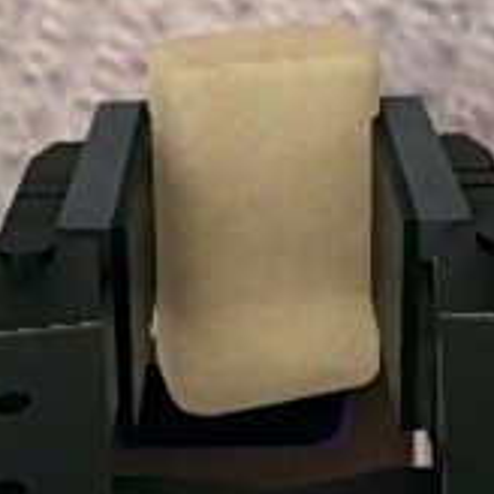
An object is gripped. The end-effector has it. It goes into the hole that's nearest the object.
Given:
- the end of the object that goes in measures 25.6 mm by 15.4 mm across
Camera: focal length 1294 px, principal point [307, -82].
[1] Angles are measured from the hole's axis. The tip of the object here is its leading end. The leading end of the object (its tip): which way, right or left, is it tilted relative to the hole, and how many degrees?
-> Left, 3.2°
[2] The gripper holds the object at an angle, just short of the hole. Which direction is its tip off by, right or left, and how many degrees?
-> Left, 3.2 degrees
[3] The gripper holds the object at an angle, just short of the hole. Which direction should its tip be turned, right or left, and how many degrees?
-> Right, 3.2 degrees
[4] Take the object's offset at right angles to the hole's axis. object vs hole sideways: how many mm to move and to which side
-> 5 mm, left
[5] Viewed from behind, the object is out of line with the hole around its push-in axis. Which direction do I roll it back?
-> Clockwise
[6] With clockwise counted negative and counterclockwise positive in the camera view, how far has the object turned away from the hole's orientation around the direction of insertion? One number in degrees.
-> +23.1°
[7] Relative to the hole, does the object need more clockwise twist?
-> Yes.
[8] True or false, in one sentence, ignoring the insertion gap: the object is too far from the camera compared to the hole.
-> True, it is too far from the camera.
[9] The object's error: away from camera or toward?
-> Away from the camera.
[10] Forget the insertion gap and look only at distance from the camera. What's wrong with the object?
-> Too far from the camera.
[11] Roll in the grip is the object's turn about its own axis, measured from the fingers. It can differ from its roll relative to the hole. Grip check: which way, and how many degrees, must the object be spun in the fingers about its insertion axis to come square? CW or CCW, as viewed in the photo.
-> CW 14.9°
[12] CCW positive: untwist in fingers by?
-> -14.9°
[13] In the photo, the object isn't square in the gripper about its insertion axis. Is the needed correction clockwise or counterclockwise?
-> Clockwise
